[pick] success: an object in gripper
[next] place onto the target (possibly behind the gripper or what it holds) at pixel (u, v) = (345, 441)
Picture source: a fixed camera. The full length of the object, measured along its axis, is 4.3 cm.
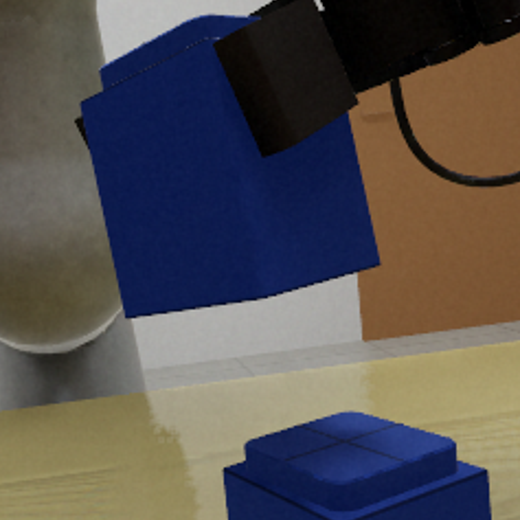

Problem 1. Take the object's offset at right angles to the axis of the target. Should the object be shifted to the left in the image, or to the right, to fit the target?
It should be shifted to the right.
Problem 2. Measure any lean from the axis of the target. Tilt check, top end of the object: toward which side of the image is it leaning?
Left
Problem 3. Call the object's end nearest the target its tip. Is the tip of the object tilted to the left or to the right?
The tip is tilted to the right.
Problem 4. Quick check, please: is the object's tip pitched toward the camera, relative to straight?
Yes
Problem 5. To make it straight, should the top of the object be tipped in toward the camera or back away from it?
It should be tipped 6 degrees in toward the camera.
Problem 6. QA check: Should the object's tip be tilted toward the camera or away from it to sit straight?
The tip should be tilted 6° away from the camera.
